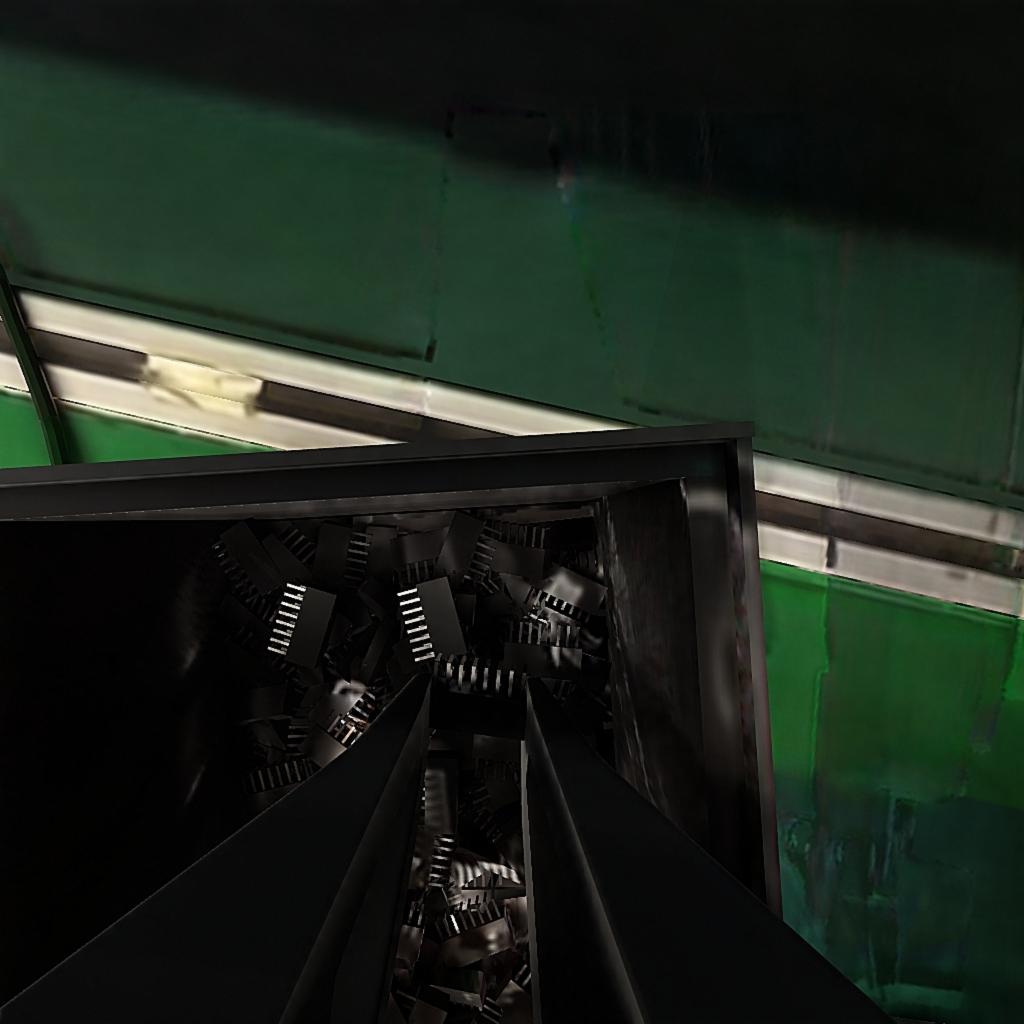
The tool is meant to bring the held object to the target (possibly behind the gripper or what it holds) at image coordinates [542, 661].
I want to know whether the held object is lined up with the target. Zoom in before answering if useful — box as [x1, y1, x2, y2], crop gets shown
[320, 550, 620, 850]
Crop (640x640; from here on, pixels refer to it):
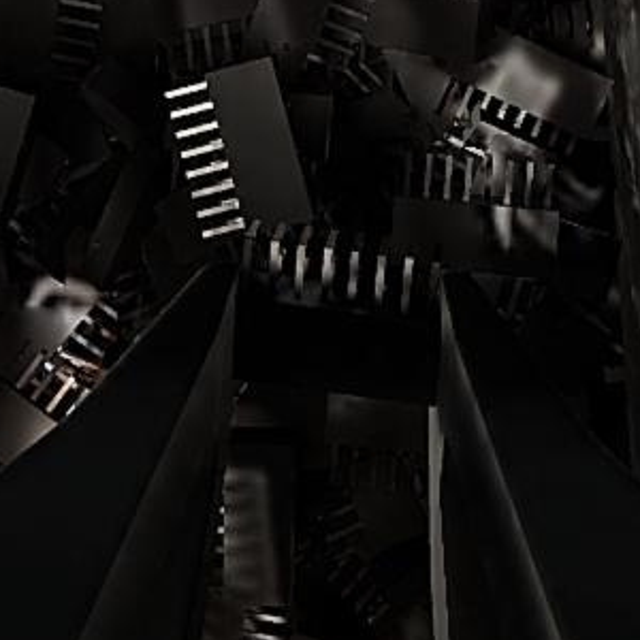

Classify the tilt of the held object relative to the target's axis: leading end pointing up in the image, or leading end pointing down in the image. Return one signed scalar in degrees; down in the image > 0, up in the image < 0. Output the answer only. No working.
-10

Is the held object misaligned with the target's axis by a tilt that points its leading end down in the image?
No

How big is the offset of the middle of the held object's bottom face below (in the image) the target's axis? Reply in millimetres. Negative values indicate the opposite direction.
-2.3

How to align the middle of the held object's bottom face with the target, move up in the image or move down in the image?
Down

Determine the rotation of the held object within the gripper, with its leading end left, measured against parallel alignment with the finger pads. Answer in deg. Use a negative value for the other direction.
-8

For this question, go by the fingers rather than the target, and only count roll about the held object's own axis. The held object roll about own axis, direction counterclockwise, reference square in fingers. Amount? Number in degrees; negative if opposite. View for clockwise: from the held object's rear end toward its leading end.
-1

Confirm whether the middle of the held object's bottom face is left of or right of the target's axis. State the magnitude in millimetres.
Left, 13.9 mm
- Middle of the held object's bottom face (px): [342, 297]
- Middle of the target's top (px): [474, 238]
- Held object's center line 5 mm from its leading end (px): [334, 324]
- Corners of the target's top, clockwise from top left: [394, 195], [560, 210], [554, 280], [388, 265]
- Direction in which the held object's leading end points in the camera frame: [0.09, -0.17, 0.98]
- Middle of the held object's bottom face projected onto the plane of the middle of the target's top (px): [362, 219]
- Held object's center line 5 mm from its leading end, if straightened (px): [337, 315]
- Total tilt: 11 degrees
